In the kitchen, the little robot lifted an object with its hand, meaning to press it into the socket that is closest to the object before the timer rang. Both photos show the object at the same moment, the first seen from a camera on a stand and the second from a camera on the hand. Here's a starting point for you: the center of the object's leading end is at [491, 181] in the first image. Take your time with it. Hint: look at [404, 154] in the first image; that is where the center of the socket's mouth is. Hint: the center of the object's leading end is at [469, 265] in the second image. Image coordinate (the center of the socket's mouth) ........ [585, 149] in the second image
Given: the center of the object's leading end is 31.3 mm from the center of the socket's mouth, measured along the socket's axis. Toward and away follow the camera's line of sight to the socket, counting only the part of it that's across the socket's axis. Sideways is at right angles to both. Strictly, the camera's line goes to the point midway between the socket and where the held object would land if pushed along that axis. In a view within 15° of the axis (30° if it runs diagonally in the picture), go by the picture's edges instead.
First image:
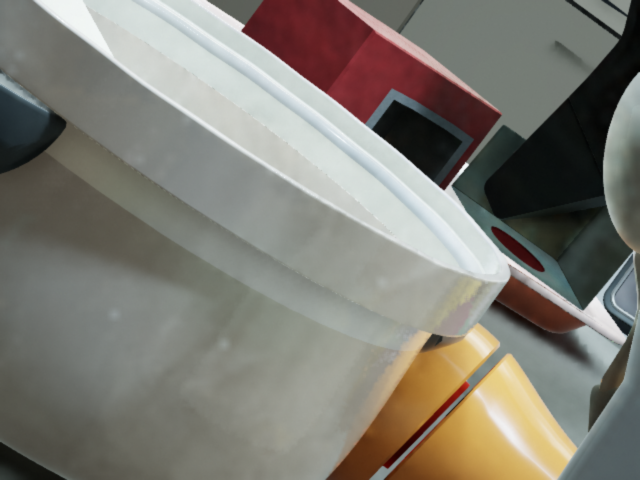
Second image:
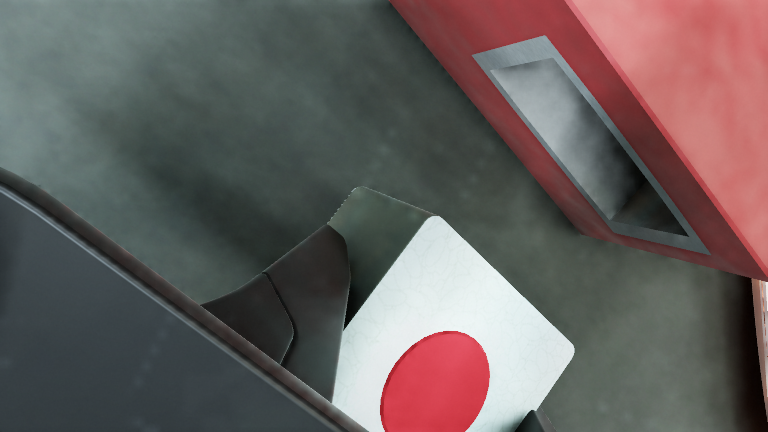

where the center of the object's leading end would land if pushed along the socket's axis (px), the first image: [417, 120]
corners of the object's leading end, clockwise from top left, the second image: [359, 181], [434, 210], [578, 349], [494, 305]
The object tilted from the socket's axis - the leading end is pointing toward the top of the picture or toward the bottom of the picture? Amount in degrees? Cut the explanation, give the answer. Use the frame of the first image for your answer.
4° down
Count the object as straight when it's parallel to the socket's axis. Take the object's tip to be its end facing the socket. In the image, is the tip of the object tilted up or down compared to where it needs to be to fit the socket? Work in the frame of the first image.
down
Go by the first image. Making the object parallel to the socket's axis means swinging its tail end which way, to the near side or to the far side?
near side
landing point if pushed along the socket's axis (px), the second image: [602, 129]
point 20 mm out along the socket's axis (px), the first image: [450, 193]
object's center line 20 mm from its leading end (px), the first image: [547, 221]
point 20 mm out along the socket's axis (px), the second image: [508, 228]
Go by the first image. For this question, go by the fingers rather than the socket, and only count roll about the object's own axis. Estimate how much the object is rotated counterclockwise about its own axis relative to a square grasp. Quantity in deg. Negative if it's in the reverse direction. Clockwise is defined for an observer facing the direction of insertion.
-14
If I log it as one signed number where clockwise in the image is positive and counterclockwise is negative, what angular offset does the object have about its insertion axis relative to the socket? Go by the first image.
14°
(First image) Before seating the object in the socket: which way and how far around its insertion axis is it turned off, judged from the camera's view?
clockwise 14°
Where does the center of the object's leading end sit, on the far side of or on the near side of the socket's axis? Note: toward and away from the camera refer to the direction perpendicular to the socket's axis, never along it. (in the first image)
near side
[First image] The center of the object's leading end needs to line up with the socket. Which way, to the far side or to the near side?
far side
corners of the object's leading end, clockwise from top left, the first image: [501, 122], [531, 180], [482, 238], [449, 183]
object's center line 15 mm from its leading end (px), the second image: [412, 343]
